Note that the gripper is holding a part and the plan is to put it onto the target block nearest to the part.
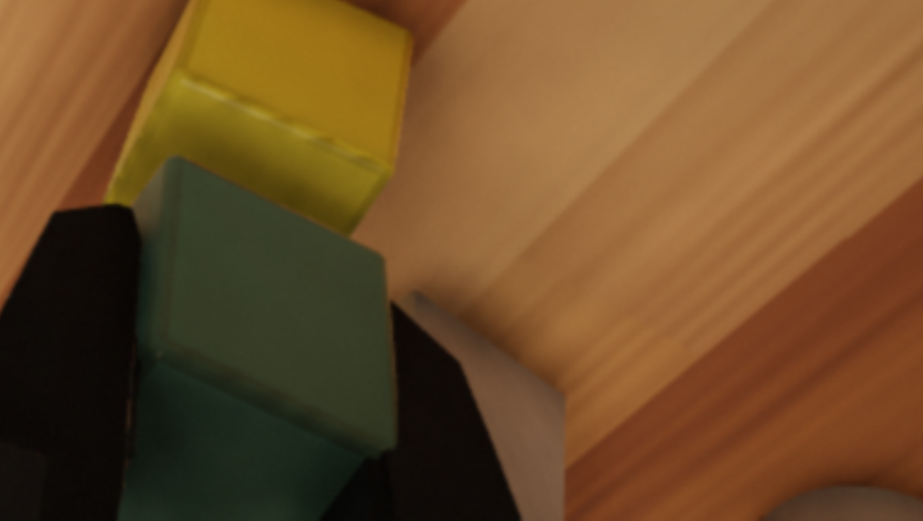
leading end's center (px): x=218, y=274
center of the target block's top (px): x=237, y=199
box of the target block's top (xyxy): [93, 70, 398, 318]
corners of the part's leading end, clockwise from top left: x=172, y=144, x=392, y=252, x=260, y=391, x=56, y=295
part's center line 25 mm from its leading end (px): x=206, y=448
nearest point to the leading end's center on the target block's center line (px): x=216, y=275
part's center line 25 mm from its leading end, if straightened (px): x=172, y=442
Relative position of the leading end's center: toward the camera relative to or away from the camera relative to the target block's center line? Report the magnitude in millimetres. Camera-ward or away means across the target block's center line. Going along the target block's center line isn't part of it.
toward, 0.3 mm
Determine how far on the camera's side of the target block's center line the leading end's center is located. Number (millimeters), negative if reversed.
0.3
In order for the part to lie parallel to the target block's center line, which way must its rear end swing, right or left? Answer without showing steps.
left
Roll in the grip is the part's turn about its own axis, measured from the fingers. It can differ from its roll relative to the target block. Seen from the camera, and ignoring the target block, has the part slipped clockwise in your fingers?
Yes
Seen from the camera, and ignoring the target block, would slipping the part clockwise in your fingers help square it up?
No
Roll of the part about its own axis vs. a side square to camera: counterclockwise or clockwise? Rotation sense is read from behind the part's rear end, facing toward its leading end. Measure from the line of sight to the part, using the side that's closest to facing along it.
clockwise
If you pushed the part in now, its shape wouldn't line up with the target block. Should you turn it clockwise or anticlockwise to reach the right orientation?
Turn it anticlockwise.
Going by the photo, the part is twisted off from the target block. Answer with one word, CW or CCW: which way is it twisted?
CW
